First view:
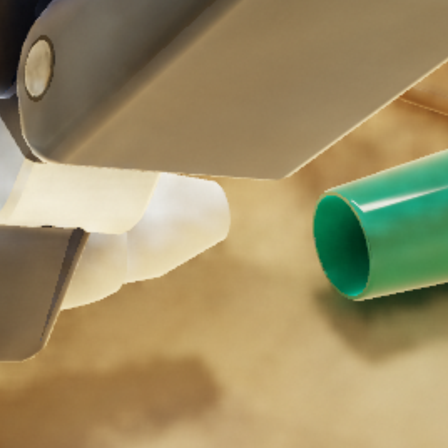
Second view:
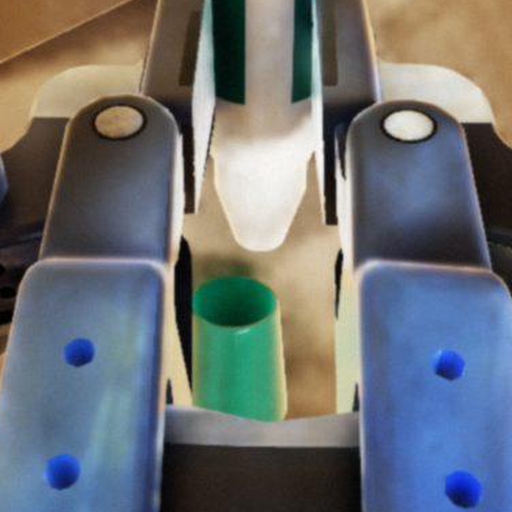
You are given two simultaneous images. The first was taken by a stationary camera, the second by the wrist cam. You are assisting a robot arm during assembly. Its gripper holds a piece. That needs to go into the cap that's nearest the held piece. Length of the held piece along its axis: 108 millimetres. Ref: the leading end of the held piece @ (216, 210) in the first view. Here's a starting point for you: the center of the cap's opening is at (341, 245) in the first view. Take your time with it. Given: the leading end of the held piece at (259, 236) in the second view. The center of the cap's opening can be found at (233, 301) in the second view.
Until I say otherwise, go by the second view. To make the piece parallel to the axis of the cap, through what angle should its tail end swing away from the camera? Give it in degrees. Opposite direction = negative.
4

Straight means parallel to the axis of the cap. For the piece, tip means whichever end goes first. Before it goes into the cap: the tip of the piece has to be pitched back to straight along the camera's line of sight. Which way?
Toward the lens

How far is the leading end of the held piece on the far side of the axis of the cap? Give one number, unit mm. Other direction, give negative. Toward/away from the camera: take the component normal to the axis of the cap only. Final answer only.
-7.9

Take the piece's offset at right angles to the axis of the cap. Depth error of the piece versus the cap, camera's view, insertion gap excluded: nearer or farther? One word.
nearer
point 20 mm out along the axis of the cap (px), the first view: (215, 279)
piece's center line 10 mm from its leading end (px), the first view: (148, 222)
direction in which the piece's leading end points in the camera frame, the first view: [0.88, -0.13, 0.46]
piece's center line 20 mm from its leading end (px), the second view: (260, 127)
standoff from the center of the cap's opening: 18.1 mm
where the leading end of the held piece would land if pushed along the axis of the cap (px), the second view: (260, 329)
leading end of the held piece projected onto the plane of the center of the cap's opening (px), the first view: (330, 182)

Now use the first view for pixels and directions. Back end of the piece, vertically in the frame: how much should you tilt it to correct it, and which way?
4°, down

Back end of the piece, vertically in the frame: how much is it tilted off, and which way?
4°, up

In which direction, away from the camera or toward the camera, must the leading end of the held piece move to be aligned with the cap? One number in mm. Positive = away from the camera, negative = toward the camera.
1.7

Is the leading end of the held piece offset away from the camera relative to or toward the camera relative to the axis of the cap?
toward
